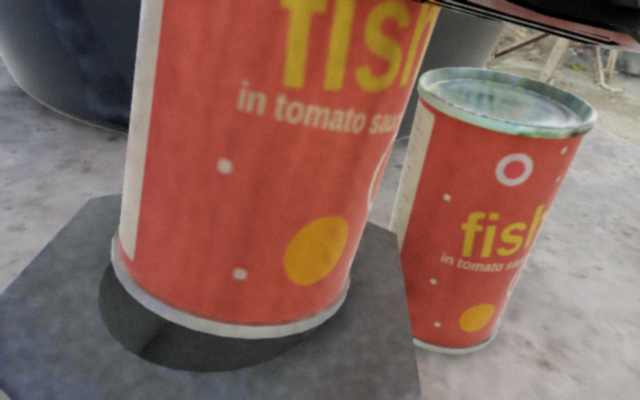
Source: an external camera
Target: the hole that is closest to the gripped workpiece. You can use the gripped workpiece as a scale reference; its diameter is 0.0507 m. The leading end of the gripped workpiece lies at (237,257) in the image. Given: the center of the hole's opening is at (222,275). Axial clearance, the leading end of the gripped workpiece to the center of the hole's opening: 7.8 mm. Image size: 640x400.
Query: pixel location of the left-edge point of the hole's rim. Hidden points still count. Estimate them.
(100,280)

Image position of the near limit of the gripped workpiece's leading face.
(243,340)

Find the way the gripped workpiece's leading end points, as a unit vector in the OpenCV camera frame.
[-0.26, 0.88, 0.39]

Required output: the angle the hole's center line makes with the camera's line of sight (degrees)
48°

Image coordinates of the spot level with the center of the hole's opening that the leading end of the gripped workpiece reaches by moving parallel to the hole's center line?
(237,283)

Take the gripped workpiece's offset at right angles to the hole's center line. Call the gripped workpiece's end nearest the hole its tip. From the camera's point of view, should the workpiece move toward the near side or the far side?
Toward the far side.

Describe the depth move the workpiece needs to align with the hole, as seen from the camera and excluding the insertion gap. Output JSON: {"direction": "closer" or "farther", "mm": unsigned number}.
{"direction": "farther", "mm": 3.0}

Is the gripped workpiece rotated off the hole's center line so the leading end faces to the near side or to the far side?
Near side

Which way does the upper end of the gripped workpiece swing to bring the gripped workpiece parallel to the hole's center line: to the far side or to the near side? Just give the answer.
Near side

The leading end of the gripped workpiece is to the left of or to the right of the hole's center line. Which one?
Right

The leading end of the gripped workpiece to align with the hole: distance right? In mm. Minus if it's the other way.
-3.4

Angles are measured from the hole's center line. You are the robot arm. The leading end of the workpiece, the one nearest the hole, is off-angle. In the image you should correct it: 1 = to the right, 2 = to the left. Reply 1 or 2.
1
